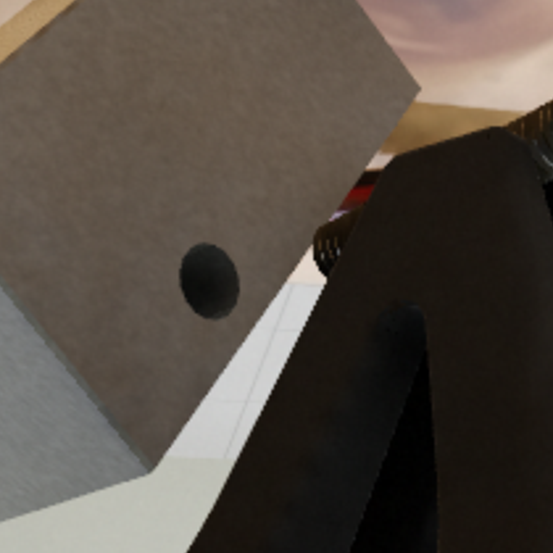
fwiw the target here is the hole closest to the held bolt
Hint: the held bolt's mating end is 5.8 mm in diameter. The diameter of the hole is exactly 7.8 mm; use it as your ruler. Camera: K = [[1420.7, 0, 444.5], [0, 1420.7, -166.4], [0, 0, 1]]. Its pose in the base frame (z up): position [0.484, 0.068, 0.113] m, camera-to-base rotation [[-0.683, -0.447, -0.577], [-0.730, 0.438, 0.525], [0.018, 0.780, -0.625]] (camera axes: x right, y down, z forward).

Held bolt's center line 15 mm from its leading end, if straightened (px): [450, 207]
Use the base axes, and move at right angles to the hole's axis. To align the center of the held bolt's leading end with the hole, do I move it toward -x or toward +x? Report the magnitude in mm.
-x, 2.6 mm
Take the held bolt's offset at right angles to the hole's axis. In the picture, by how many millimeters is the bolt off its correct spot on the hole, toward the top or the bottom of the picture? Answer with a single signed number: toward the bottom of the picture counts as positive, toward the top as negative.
+2.3 mm
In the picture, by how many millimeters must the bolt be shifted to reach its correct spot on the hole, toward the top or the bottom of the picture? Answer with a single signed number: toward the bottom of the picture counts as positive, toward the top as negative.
-2.3 mm
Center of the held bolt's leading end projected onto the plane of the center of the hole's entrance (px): [186, 315]
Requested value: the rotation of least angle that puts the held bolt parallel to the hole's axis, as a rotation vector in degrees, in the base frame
[-4, 0, -1]
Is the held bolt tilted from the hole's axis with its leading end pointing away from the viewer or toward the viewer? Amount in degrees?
Toward, 2 degrees
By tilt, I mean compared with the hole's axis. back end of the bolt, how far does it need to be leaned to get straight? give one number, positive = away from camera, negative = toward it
-2°
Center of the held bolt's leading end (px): [332, 256]
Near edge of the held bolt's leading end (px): [312, 264]
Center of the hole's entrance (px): [210, 281]
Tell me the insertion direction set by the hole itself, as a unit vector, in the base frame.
[0.00, 1.00, 0.00]
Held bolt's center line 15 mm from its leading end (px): [448, 194]
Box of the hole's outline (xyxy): [179, 242, 239, 320]
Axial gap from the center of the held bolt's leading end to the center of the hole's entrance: 21.4 mm
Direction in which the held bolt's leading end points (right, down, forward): [-0.72, 0.50, 0.48]
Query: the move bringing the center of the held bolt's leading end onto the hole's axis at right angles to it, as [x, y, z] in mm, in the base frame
[-2.6, 0.0, -4.3]
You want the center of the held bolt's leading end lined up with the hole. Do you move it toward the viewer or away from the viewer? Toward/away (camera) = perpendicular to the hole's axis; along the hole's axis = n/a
Away
